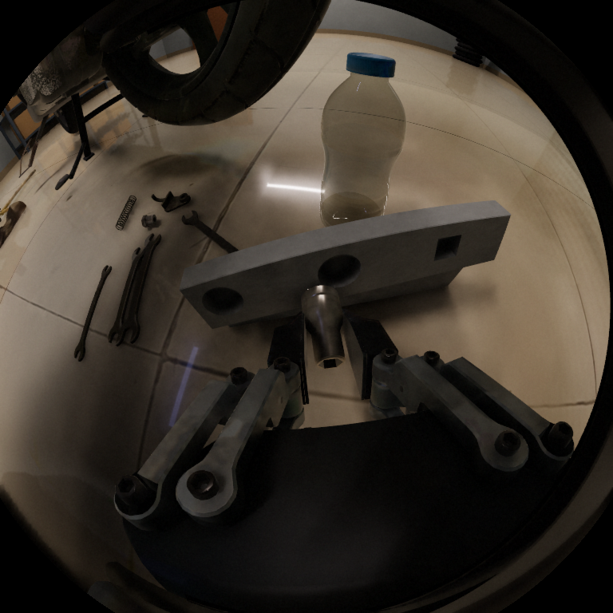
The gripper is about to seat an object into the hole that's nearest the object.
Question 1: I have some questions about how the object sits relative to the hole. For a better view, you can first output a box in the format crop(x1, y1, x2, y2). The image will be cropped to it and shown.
crop(210, 240, 390, 420)
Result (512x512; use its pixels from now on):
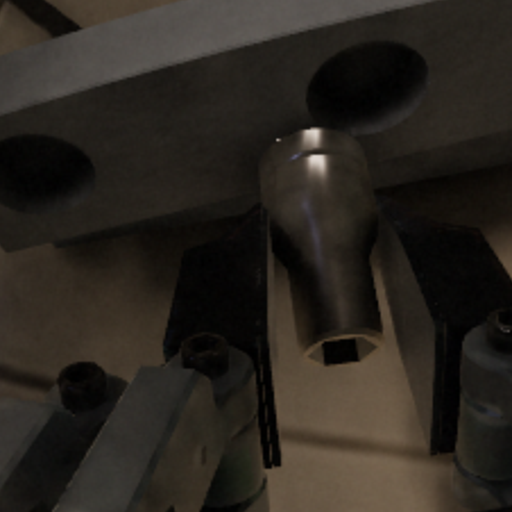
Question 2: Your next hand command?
Tilt the object's tail end 3° to the right, pivoting on its leading end. Shift the object 14.4 mm to the right and 12.0 mm nearer to the camera. Then guide it straight in.
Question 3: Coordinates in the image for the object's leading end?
(310, 157)
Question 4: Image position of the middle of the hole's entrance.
(368, 90)
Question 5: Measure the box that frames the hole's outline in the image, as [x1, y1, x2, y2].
[305, 40, 429, 135]
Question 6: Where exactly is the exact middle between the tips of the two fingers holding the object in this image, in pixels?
(319, 211)
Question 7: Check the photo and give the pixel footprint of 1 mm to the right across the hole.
5.3
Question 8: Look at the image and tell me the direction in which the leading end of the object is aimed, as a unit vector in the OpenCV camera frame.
[-0.10, -0.79, 0.60]
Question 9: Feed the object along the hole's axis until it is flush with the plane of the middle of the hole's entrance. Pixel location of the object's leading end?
(309, 152)
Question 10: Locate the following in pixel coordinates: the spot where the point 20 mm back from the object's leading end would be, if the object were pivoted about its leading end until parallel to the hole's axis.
(330, 238)
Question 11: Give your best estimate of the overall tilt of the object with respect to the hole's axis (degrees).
4°
